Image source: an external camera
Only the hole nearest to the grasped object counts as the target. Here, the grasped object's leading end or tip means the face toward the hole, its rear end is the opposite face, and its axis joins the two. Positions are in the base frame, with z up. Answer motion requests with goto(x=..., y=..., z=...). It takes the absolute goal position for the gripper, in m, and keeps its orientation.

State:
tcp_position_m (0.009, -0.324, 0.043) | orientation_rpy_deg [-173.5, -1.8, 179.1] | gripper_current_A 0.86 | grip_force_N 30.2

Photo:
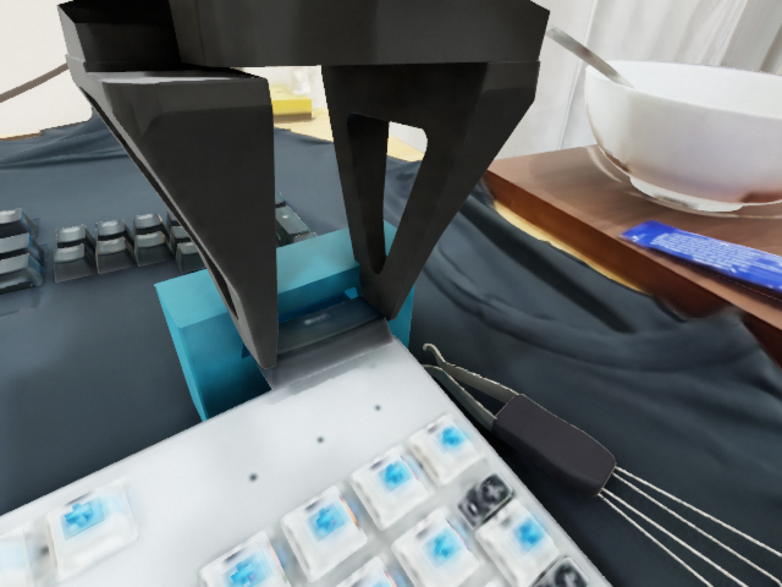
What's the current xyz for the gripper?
(0.009, -0.324, 0.043)
